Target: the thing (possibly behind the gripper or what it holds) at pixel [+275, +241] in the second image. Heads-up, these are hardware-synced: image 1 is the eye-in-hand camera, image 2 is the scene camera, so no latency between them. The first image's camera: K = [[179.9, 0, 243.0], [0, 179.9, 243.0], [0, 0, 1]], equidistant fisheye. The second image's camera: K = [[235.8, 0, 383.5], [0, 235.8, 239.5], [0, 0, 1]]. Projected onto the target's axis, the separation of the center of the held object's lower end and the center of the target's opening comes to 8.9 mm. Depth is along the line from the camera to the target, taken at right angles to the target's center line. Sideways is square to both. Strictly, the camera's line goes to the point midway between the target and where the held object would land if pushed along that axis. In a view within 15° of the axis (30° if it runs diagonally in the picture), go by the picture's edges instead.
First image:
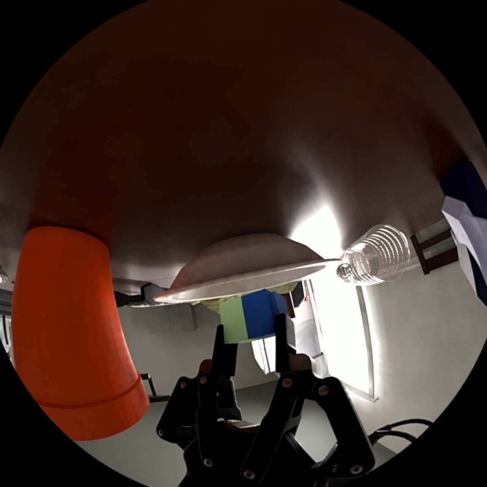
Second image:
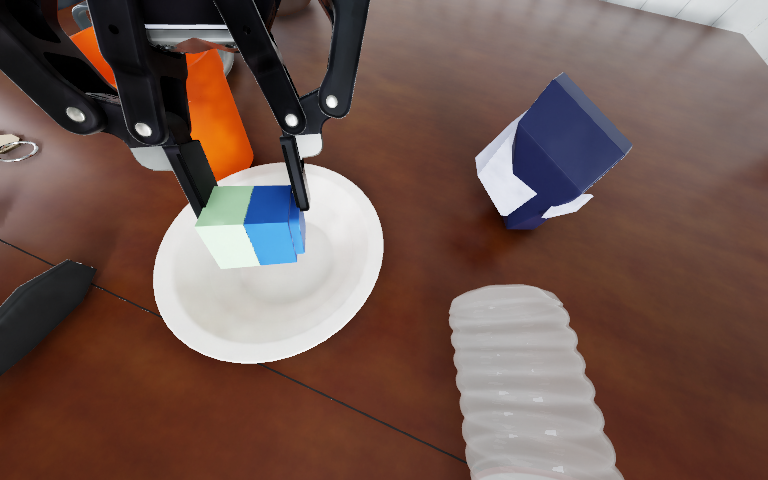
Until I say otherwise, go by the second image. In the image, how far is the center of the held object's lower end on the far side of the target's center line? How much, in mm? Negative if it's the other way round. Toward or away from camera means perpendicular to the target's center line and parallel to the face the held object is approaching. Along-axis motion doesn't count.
-3.0
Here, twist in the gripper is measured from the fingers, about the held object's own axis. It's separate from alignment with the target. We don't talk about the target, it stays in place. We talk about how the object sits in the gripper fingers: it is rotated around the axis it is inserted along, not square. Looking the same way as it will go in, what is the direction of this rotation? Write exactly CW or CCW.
CW
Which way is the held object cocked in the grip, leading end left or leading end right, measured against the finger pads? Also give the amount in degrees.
left, 5°
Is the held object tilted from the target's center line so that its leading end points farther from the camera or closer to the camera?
closer
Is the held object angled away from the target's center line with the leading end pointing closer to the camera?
yes
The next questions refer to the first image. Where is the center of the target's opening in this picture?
(249, 288)
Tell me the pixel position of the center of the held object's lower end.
(250, 300)
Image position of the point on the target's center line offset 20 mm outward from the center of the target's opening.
(254, 314)
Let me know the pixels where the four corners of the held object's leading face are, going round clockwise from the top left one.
(218, 303), (265, 288), (279, 296), (239, 309)
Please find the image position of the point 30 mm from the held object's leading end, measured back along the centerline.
(257, 337)
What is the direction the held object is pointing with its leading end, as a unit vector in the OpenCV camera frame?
[-0.16, -0.81, 0.57]
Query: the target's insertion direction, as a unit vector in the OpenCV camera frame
[-0.19, -0.93, 0.31]
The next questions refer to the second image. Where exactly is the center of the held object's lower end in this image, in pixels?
(264, 244)
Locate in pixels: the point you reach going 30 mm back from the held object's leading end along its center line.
(249, 205)
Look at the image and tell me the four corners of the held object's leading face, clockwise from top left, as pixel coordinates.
(233, 228), (298, 225), (297, 262), (221, 269)
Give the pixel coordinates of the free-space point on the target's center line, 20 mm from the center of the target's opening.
(263, 226)
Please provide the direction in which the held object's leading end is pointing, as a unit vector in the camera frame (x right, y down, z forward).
[-0.12, 0.68, 0.72]
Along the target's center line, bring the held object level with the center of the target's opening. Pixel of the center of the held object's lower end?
(269, 251)
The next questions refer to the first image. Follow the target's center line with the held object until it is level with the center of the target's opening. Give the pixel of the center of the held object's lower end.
(248, 289)
